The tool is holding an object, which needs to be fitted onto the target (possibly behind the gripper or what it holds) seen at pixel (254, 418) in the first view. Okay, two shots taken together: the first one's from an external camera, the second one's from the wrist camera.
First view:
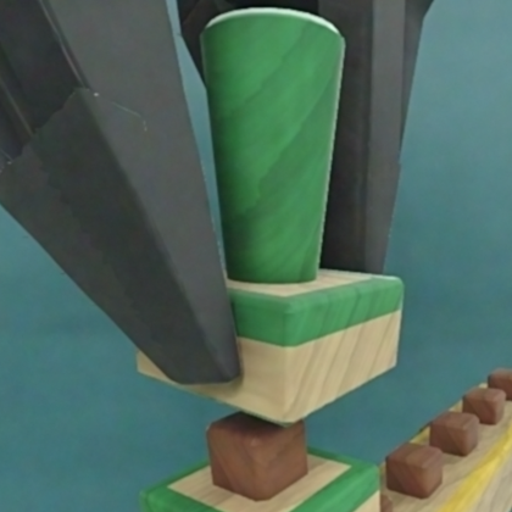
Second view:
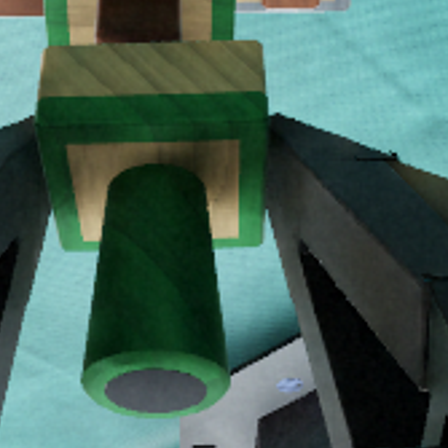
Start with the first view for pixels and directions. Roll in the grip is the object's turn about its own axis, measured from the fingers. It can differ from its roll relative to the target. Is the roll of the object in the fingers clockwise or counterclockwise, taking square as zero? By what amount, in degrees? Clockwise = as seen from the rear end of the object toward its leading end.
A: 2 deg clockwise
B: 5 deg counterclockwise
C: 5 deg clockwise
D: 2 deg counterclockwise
D

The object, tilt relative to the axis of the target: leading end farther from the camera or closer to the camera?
farther

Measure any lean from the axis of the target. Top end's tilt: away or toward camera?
toward

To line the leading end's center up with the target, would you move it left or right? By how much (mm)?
3.6 mm left

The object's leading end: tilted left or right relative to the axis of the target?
left

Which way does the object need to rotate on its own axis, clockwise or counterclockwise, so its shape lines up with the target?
clockwise
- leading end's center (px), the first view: (271, 372)
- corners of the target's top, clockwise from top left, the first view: (202, 423), (253, 401), (306, 412), (256, 438)
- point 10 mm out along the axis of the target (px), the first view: (249, 361)
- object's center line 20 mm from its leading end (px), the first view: (271, 249)
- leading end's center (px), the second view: (157, 109)
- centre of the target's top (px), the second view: (138, 67)
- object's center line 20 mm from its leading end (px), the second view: (156, 217)
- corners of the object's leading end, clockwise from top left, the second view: (41, 40), (262, 34), (258, 169), (65, 174)
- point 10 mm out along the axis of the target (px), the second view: (137, 110)
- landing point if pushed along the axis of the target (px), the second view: (157, 77)
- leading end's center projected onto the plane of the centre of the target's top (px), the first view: (275, 414)
